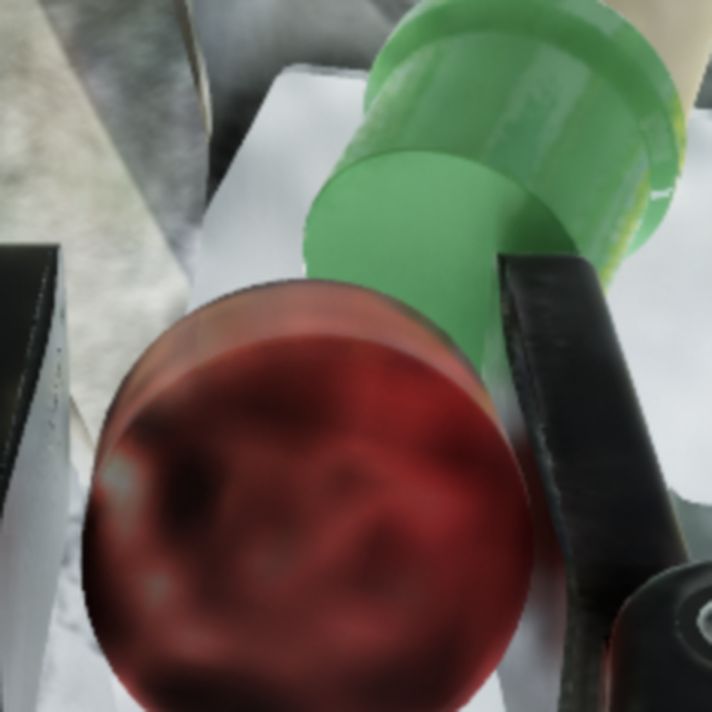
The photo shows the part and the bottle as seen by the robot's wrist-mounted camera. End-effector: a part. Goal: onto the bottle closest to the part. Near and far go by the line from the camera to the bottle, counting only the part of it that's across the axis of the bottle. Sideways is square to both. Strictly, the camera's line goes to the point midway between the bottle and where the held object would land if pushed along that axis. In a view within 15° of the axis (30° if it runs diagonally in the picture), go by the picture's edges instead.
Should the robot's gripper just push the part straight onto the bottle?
Not yet. Swing the part's back end 14 degrees to the left and 30 degrees further from the camera, pivoting on its leading end. Move the part 0.2 cm to the right and 0.3 cm further from the camera. Then guide it straight on.
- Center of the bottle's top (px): (443, 281)
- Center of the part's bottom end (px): (301, 478)
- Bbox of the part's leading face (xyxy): [93, 277, 503, 676]
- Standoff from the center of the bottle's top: 2.5 cm
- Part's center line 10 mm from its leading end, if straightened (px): (233, 595)
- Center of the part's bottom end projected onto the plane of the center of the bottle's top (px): (436, 243)
